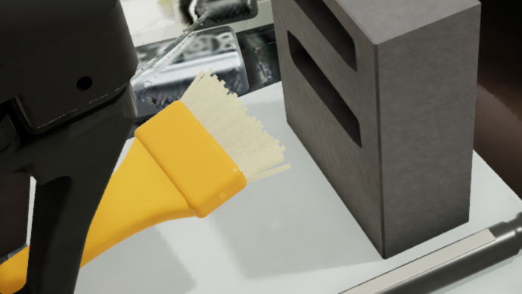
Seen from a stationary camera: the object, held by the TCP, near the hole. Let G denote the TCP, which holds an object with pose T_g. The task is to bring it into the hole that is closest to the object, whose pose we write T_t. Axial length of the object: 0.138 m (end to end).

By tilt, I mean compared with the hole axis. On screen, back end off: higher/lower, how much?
Lower, 14°

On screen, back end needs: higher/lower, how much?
Higher, 14°

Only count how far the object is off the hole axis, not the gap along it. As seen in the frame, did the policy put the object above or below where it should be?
Above

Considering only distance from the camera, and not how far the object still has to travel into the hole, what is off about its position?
It is too close to the camera

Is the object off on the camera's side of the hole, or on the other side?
the camera's side

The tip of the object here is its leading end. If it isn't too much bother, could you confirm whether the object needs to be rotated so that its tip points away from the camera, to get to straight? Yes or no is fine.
Yes

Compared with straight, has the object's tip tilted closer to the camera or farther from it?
Closer to the camera.

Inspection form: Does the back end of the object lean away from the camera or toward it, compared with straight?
The back end leans 5° away from the camera.
